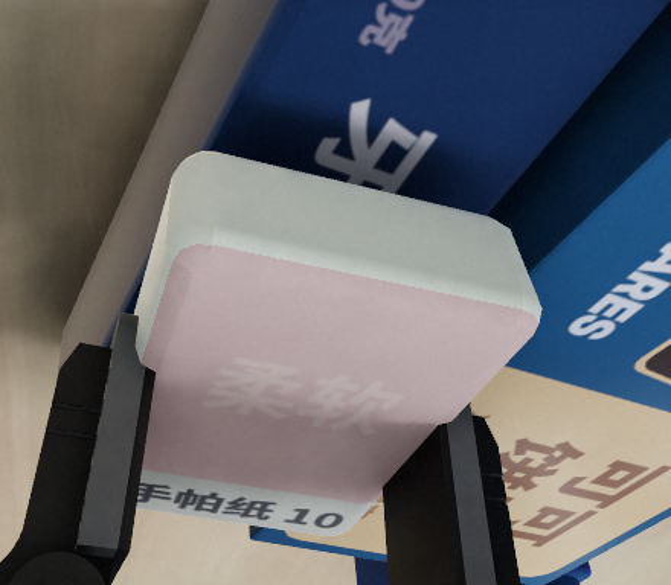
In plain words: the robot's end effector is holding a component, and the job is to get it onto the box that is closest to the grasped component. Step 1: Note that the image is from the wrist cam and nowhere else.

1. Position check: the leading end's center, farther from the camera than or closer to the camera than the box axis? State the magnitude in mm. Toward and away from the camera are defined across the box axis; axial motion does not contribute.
0.0 mm

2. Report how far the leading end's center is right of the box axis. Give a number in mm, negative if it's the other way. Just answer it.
0.5

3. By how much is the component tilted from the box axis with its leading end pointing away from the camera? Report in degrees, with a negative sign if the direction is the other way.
1

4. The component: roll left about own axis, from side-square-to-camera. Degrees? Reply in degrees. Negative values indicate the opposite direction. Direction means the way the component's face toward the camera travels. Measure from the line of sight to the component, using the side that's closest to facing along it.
-20

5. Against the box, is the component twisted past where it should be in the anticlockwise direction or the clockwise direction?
anticlockwise

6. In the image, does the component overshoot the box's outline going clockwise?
No.

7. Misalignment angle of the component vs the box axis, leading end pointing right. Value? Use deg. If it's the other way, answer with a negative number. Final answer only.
1

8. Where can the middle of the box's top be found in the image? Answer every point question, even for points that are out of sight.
(275,290)

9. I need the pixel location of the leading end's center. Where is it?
(279,326)

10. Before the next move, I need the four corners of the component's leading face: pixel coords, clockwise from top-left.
(192,128), (511,218), (333,450), (104,409)

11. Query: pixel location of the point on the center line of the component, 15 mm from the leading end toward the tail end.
(280,393)

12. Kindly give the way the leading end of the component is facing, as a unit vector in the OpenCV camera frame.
[-0.01, -0.73, 0.68]

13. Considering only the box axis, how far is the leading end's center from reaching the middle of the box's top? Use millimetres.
9.0 mm

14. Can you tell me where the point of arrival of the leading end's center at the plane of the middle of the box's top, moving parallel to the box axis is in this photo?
(278,290)
